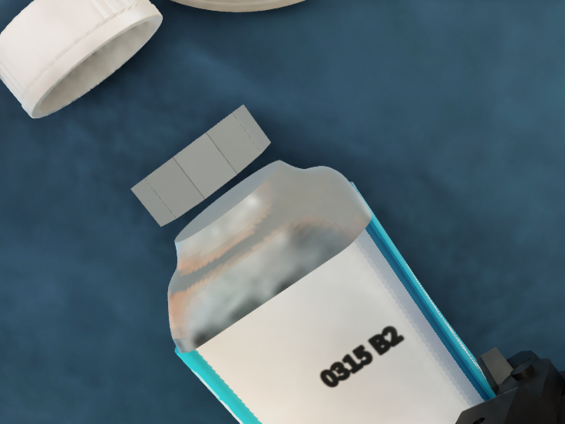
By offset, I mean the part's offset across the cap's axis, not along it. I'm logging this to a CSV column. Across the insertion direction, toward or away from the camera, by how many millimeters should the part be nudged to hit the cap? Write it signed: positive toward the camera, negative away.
-7

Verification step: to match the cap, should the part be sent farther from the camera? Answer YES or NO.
YES

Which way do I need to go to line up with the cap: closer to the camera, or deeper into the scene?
Deeper into the scene.

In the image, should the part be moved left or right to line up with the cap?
Left
